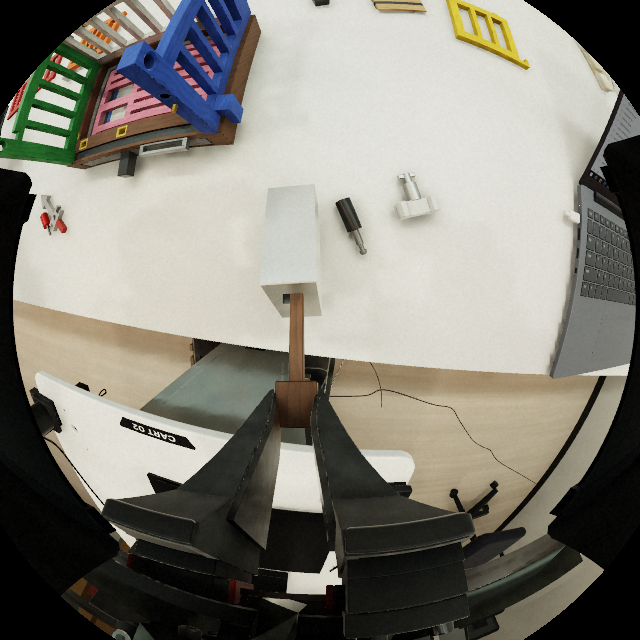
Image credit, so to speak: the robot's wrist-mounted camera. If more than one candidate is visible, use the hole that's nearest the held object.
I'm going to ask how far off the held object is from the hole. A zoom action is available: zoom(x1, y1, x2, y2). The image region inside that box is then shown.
zoom(220, 250, 340, 370)
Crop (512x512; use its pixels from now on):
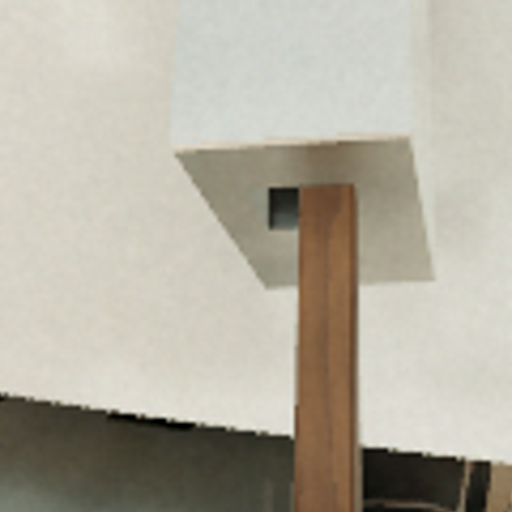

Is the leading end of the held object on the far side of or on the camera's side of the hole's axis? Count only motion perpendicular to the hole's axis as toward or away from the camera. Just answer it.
Camera's side

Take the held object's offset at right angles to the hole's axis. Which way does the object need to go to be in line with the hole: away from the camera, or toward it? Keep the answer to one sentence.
It needs to go away from the camera.

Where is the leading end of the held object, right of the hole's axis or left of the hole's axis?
Right

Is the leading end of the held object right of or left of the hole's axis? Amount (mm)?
Right, 3.5 mm

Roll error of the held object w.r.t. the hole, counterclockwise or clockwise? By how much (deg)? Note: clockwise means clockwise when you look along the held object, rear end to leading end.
Clockwise, 2 degrees

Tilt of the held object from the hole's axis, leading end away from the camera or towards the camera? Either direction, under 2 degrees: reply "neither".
neither

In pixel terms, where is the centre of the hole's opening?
(298, 208)

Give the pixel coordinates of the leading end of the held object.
(329, 191)

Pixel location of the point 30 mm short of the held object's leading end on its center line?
(328, 463)

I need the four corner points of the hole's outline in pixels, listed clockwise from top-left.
(244, 189), (332, 184), (347, 226), (268, 230)

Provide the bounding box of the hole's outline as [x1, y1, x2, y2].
[244, 184, 347, 230]

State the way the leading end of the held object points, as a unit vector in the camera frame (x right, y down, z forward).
[-0.02, -0.96, 0.27]

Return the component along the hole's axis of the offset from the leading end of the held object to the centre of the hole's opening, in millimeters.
0.9 mm

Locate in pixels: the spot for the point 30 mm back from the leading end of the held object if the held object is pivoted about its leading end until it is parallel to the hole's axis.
(331, 463)

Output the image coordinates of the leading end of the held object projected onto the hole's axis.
(298, 216)

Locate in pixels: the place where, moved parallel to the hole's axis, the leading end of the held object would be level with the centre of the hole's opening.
(329, 183)
